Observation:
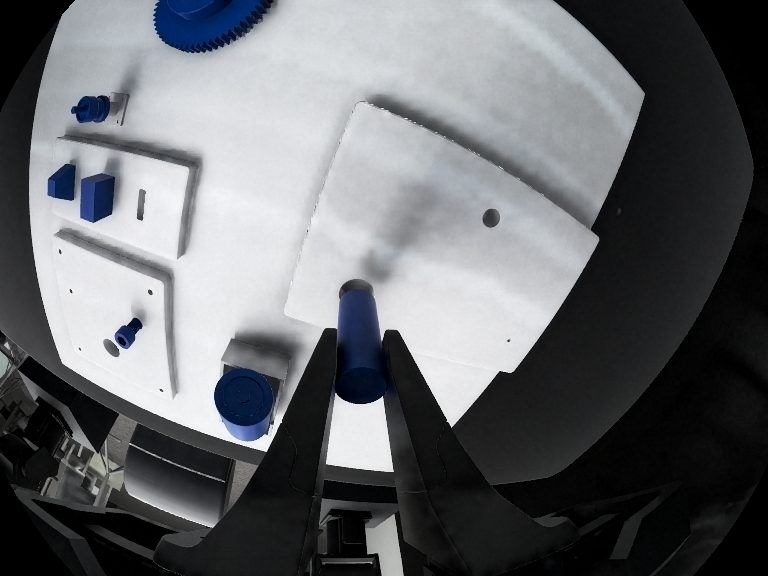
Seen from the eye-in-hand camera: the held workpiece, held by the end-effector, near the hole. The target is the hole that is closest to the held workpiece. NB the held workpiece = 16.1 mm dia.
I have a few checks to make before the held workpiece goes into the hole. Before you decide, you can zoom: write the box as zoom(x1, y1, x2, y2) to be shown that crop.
zoom(240, 220, 440, 420)
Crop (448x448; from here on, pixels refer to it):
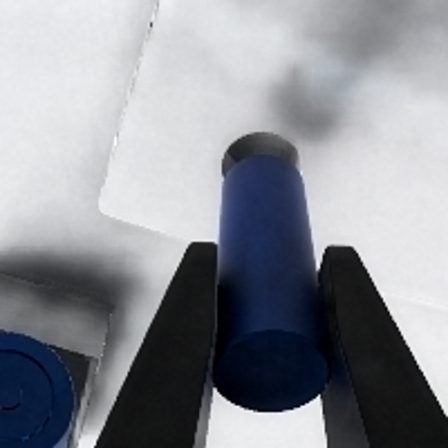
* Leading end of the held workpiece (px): x=263, y=190
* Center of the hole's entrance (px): x=261, y=168
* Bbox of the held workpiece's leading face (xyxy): [222, 153, 304, 225]
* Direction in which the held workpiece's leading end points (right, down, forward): [-0.10, -0.45, 0.89]
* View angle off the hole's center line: 30°
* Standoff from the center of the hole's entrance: 0.0125 m
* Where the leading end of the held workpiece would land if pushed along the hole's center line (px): x=262, y=159
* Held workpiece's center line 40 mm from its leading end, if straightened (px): x=270, y=335
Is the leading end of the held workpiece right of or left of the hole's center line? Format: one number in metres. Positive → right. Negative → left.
0.0001
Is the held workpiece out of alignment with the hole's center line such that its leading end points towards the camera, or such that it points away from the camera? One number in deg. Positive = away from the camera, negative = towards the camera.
1
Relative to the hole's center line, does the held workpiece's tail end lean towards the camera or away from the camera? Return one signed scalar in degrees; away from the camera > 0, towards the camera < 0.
-1
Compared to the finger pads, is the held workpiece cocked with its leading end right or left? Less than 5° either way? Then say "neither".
neither
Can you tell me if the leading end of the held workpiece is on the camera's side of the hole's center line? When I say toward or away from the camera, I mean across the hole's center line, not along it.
Yes
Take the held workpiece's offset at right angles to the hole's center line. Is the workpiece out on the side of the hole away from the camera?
No
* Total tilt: 1°
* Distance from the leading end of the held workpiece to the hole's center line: 0.0021 m
